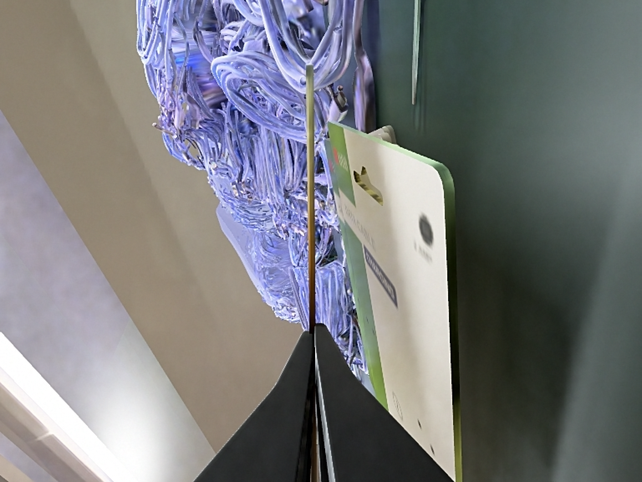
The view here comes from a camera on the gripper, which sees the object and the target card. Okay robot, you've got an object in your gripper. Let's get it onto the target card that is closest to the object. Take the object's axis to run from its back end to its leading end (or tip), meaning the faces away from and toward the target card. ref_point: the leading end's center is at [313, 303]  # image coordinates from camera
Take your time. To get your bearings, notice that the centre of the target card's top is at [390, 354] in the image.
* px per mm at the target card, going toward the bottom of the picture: 2.5
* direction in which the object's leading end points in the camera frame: [1.00, -0.01, 0.03]
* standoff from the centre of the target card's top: 26 mm
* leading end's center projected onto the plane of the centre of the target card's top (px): [365, 288]
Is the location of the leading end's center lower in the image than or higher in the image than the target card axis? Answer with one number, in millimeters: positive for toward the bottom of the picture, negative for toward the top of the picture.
-30
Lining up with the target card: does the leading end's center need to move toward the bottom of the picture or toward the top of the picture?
down
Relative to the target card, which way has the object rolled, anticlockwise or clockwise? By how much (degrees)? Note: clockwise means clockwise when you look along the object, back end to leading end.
anticlockwise, 10 degrees
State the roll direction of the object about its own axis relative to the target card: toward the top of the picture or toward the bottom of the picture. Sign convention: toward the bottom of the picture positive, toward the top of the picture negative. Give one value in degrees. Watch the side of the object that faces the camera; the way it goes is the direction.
-10
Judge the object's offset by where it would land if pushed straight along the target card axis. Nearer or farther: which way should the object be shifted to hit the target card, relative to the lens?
Nearer
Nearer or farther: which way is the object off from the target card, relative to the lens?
Farther
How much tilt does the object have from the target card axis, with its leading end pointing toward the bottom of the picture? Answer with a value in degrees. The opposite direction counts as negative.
14
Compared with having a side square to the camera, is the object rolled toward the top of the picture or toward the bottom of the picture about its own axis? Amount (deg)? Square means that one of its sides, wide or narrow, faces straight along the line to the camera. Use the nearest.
down, 25 degrees
